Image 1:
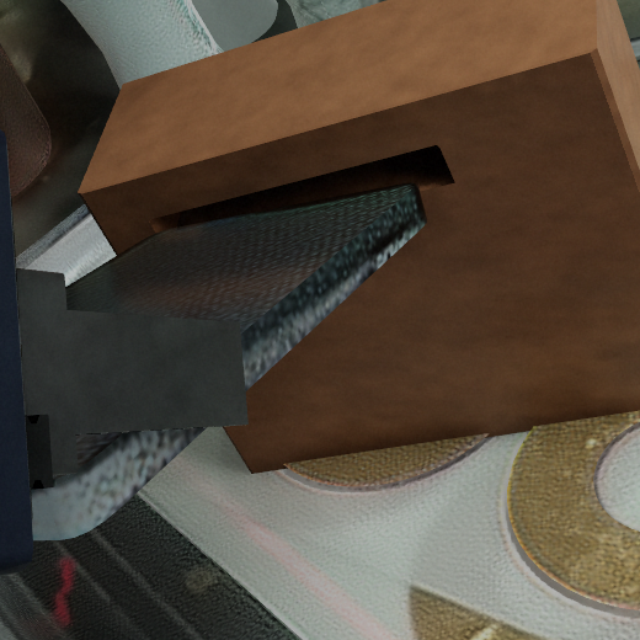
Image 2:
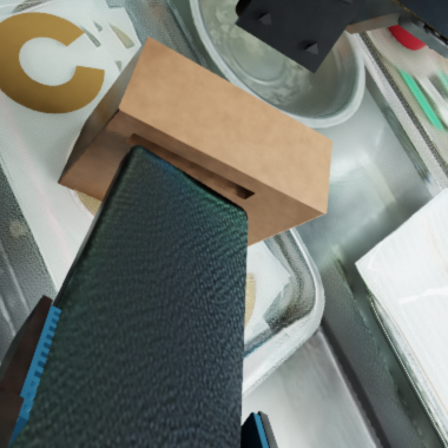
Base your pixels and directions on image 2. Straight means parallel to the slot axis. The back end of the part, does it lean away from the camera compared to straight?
No
